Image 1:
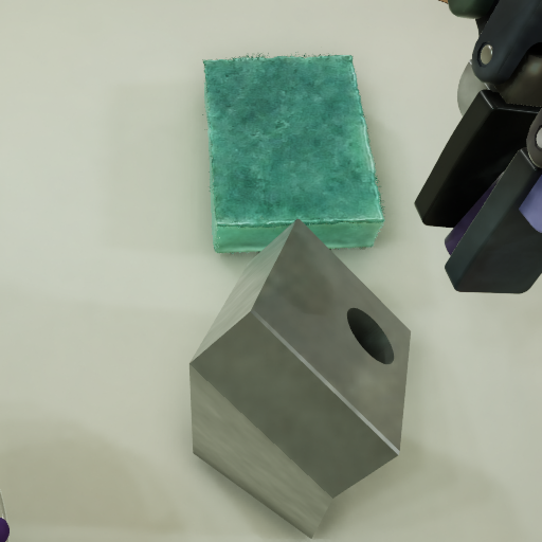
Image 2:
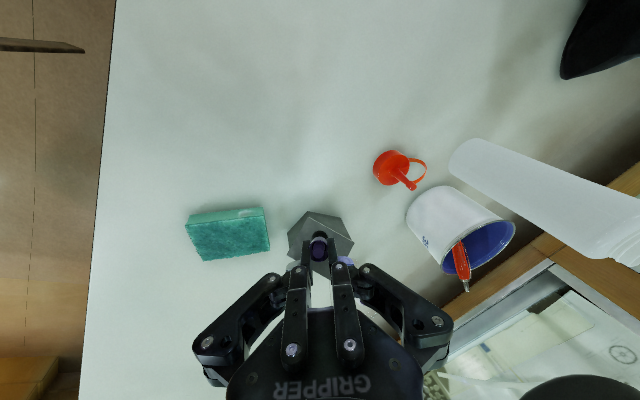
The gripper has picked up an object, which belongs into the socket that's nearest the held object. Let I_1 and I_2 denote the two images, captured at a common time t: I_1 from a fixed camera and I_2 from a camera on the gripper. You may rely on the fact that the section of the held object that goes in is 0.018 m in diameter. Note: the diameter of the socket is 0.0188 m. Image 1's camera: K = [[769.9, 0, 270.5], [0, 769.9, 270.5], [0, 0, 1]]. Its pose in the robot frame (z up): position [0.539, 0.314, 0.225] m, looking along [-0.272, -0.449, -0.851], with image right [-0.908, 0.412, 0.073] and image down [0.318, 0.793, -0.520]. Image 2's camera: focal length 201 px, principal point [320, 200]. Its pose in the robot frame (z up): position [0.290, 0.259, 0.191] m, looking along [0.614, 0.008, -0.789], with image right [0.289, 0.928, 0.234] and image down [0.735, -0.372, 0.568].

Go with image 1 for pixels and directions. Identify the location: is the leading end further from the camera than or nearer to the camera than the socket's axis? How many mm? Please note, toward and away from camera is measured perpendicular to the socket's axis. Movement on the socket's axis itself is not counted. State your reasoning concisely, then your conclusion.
Leading end at [466, 259], socket at [370, 335]
Gap along the axis ≈ 34.5 mm
Pushed straight in, it lands at [366, 335]
Its miss has a component of 3.0 px nearer to the camera
Scale that way ≈ 1.41 px/mm
Offset = 3.0 / 1.41 = 2.1 mm
Final answer: nearer, 2.1 mm
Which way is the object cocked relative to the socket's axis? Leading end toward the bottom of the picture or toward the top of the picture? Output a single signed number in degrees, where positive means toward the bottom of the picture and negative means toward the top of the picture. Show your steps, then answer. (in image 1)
Leading end at [466, 259]
10 mm back along its center line: [494, 233]
If it were straight, that would be at [497, 235]
The difference has a component of 3.7 px toward the top of the picture
At about 4.07 px/mm, that's 3.7 / 4.07 = 0.9 mm
Its back end leans asin(0.9 / 10) = 5° that way, so its leading end points toward the bottom of the picture
Final answer: 5
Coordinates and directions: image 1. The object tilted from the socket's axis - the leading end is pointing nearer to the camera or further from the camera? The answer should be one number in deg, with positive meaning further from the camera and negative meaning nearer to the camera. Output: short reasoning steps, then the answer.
If it were straight, the object would be seen about 76° from end-on
It's seen about 71° from end-on
Its back end leans 76 - 71 = 5° nearer to the camera, so its leading end points further from the camera
Final answer: 5
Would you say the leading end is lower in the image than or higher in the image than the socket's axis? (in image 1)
higher
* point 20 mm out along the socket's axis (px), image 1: [426, 293]
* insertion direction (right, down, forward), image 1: [-0.68, 0.60, 0.43]
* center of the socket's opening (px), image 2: [319, 238]
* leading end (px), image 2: [319, 244]
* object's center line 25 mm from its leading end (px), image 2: [318, 252]
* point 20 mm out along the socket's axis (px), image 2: [319, 240]
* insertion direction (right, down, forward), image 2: [0.03, 0.10, 0.99]
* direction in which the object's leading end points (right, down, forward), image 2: [0.04, -0.03, 1.00]
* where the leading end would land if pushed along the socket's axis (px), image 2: [320, 240]
